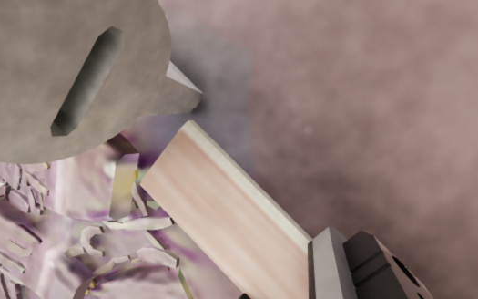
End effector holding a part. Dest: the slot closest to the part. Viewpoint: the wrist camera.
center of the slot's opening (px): x=86, y=87
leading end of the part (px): x=165, y=153
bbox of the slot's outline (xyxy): [50, 25, 124, 136]
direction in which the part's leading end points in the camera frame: [-0.71, -0.71, 0.07]
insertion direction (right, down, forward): [-0.70, -0.71, 0.08]
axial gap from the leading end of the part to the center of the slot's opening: 0.0121 m
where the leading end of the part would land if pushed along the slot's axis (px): x=136, y=124
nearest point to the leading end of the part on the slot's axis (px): x=128, y=130
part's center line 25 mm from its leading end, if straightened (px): x=227, y=218
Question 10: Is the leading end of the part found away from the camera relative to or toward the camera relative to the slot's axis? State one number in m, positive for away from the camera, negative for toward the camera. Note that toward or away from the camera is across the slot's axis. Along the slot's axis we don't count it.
0.0232
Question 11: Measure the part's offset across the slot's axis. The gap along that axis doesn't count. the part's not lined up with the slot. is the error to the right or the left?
to the right
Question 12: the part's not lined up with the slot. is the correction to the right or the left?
to the left
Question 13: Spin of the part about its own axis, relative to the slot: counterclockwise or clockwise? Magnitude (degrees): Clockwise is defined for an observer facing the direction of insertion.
1° counterclockwise
